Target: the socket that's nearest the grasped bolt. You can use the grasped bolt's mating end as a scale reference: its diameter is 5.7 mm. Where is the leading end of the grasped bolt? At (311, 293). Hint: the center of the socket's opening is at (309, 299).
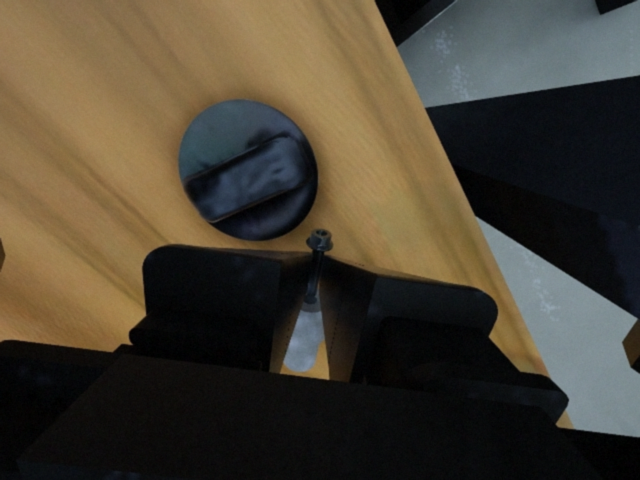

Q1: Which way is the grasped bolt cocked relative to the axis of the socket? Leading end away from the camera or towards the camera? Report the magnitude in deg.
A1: Away, 3°

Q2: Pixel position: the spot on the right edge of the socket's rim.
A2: (317, 300)

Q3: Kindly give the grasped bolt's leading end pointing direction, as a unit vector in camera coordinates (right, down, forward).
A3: [-0.15, 0.87, 0.47]

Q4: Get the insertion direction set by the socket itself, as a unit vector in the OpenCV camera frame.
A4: [-0.16, 0.89, 0.43]

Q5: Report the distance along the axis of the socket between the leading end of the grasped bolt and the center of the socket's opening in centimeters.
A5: 0.27 cm

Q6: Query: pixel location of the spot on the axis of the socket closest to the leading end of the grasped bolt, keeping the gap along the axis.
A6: (310, 295)

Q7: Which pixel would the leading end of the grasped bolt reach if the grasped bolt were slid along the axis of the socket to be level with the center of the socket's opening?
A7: (310, 297)

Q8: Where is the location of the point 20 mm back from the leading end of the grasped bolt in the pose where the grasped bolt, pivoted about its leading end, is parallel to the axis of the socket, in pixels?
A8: (317, 261)
